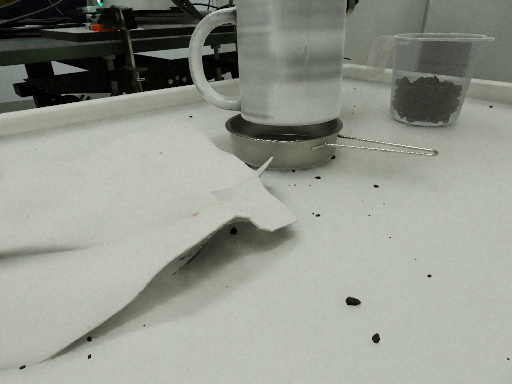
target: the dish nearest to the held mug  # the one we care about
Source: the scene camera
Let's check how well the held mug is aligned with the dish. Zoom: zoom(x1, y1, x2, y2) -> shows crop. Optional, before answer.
zoom(170, 0, 420, 250)
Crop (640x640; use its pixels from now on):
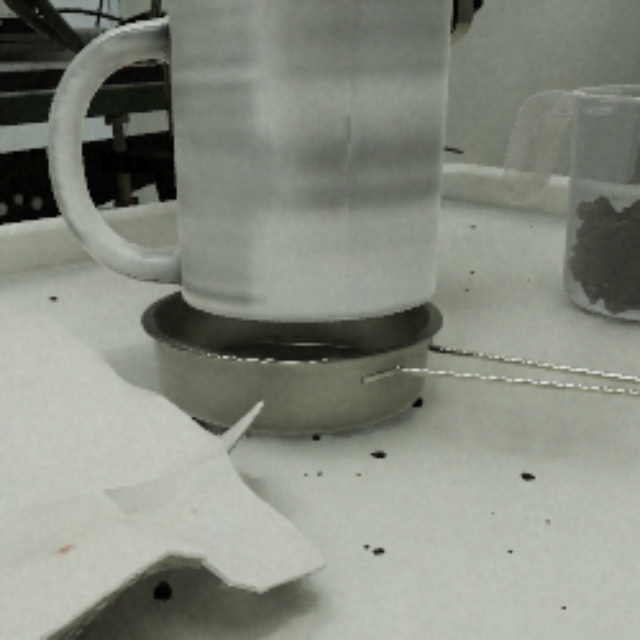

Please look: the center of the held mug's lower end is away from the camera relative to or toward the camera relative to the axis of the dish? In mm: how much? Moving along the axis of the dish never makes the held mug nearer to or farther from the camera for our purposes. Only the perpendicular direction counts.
Can't tell exactly from this view: somewhere between 3.0 mm toward and 10.0 mm away. I'd look again from closer, or from another side.

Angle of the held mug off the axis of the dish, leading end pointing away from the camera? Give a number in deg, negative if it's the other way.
-3

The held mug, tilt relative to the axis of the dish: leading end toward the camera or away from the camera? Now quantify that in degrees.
toward, 3°

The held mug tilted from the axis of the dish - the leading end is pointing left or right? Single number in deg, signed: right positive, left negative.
1

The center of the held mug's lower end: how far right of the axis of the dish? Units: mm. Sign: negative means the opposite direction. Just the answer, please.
5.3

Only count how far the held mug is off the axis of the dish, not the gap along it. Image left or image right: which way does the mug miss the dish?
Image right
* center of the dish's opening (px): (290, 311)
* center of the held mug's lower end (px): (306, 293)
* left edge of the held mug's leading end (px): (183, 295)
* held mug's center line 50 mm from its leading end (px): (307, 129)
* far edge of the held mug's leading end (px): (306, 270)
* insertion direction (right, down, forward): [0.02, 0.89, 0.45]
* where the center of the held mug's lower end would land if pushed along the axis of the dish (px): (306, 311)
